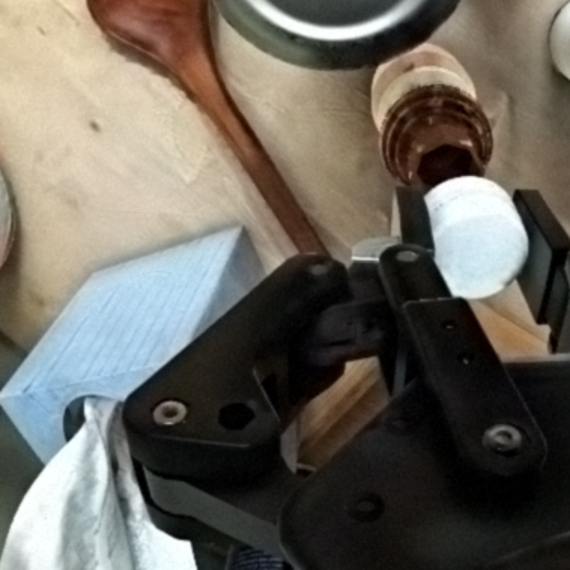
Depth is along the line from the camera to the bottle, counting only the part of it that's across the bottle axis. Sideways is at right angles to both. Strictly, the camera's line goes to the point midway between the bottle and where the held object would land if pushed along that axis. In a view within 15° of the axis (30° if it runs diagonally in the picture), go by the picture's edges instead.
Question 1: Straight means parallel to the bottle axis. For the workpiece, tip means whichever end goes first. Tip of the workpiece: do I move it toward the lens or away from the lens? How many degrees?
Away from the lens, 5°
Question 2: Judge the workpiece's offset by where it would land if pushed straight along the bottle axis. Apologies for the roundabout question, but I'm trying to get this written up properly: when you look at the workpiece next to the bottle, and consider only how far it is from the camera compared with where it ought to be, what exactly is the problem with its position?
It's too far from the camera
